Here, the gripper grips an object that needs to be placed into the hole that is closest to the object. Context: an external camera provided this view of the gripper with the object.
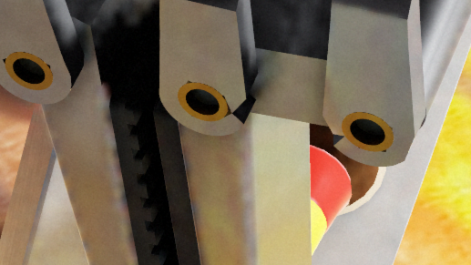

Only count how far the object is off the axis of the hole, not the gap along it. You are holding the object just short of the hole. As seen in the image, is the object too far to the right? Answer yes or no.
No

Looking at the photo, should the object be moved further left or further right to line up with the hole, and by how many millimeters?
Further right, 2 mm

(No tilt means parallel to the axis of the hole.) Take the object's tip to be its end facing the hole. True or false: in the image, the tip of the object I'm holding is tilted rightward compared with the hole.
True

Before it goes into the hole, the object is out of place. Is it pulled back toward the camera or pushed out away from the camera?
Pulled back

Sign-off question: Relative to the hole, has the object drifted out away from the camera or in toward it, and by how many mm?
In toward the camera, 3 mm

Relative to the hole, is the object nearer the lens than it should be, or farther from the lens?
Nearer

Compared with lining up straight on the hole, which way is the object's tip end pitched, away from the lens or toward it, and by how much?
Toward the lens, 11°

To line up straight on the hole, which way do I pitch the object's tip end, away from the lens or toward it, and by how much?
Away from the lens, 11°
